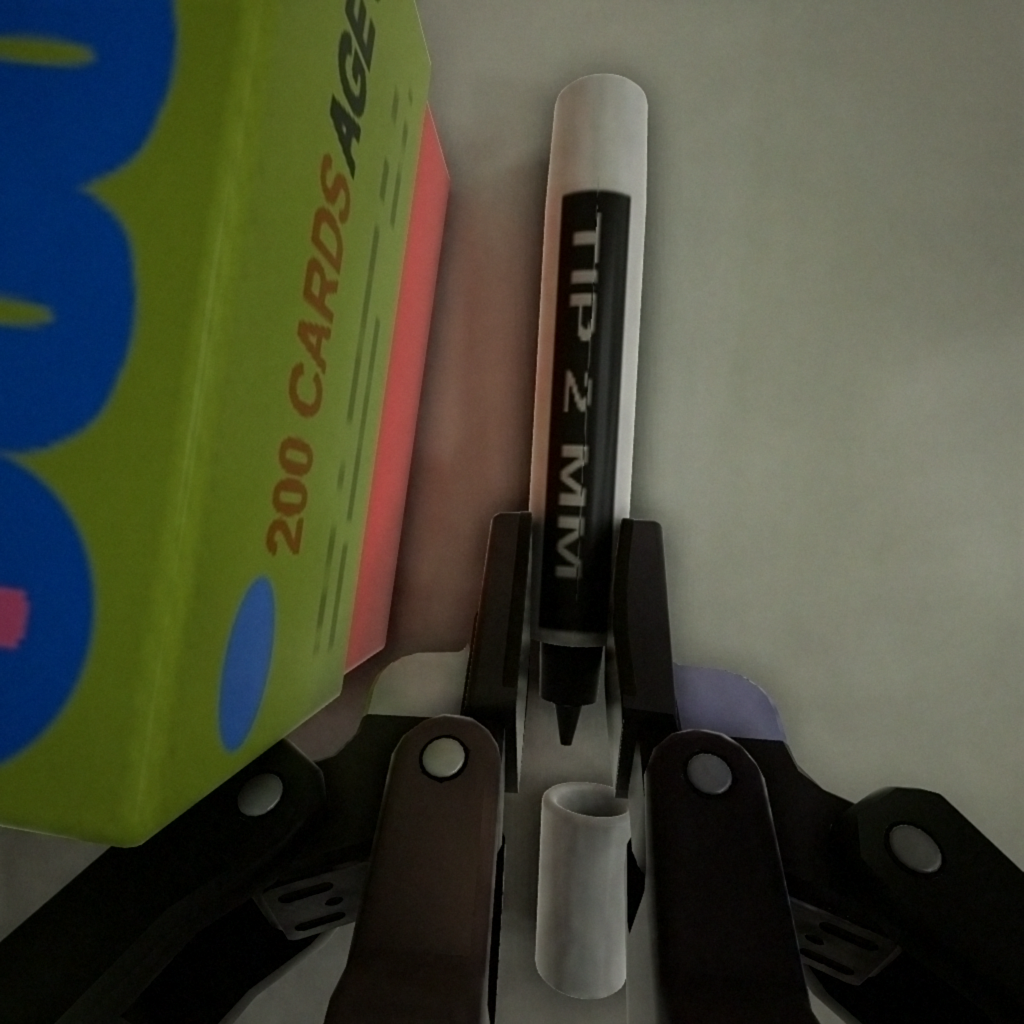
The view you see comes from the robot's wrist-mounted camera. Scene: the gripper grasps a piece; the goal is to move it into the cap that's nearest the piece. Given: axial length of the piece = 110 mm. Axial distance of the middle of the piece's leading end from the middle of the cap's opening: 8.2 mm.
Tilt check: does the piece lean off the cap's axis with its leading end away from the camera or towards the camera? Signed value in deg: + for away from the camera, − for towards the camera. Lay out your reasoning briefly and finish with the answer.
Leading end at (566, 743)
50 mm back along its center line: (582, 451)
If it were straight, that would be at (586, 452)
The difference has a component of 1.6 px towards the camera
At about 0.83 px/mm, that's 1.6 / 0.83 = 1.9 mm
Its tail end leans asin(1.9 / 50) = 2° that way, so its leading end points away from the camera
Answer: 2
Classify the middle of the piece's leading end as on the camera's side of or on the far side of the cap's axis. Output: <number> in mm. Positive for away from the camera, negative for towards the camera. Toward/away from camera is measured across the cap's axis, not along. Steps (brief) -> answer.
Leading end at (566, 743), cap at (591, 799)
Gap along the axis ≈ 8.2 mm
Pushed straight in, it lands at (562, 792)
Its miss has a component of 3.2 px away from the camera
Scale that way ≈ 2.32 px/mm
Offset = 3.2 / 2.32 = 1.4 mm
Answer: 1.4
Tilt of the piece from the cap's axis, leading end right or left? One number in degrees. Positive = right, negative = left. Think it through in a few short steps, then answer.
Leading end at (566, 743)
50 mm back along its center line: (582, 451)
If it were straight, that would be at (586, 452)
The difference has a component of 4.0 px left
At about 5.84 px/mm, that's 4.0 / 5.84 = 0.7 mm
Its tail end leans asin(0.7 / 50) = 1° that way, so its leading end points right
Answer: 1
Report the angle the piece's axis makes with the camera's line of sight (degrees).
71
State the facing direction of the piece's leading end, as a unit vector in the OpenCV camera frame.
[-0.05, 1.00, 0.00]
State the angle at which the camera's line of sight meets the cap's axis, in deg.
69
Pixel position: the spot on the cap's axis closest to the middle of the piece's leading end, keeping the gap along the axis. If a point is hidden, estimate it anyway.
(595, 749)
